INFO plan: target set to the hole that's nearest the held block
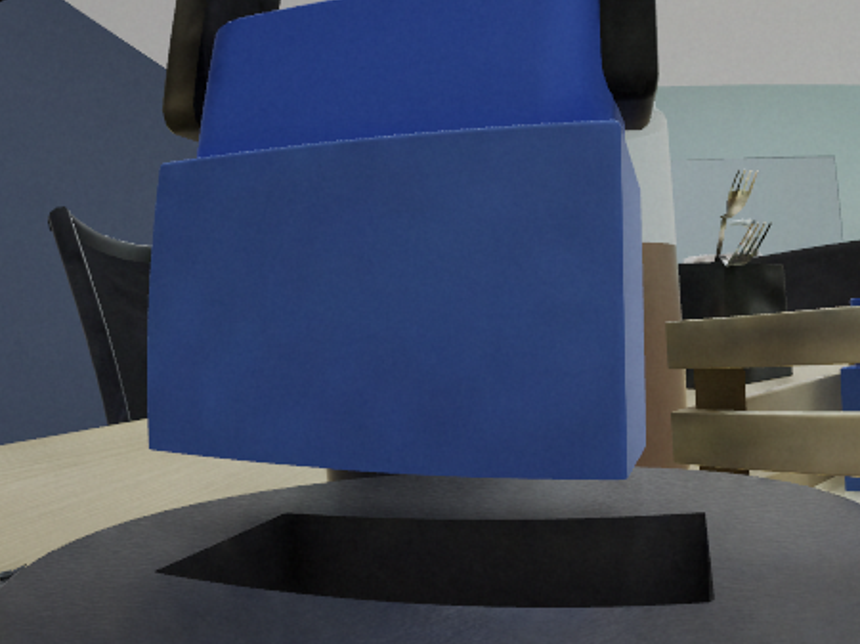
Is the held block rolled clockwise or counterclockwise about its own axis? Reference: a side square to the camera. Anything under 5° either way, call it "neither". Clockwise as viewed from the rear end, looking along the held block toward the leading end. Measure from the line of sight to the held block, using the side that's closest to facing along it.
clockwise

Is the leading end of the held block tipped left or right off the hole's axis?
left

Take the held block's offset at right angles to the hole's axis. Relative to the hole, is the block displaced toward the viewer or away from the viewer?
Away from the viewer

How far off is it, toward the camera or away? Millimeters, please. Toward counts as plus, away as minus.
-10 mm

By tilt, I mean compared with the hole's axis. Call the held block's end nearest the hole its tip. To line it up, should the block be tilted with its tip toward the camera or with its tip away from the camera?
Tilt it 1.9° with its tip away from the camera.

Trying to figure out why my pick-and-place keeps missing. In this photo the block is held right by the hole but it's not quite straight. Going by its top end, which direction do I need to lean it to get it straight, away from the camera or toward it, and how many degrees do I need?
Toward the camera, 1.9°

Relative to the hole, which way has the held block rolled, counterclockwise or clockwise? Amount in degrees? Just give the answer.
clockwise, 0.5°

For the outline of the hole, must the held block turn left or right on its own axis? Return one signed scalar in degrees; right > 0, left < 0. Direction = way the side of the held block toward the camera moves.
0.5
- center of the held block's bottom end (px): [400, 454]
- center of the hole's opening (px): [439, 554]
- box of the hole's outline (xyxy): [152, 512, 714, 602]
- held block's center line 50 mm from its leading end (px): [408, 88]
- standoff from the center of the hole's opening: 11 mm
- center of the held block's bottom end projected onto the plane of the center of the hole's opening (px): [409, 535]
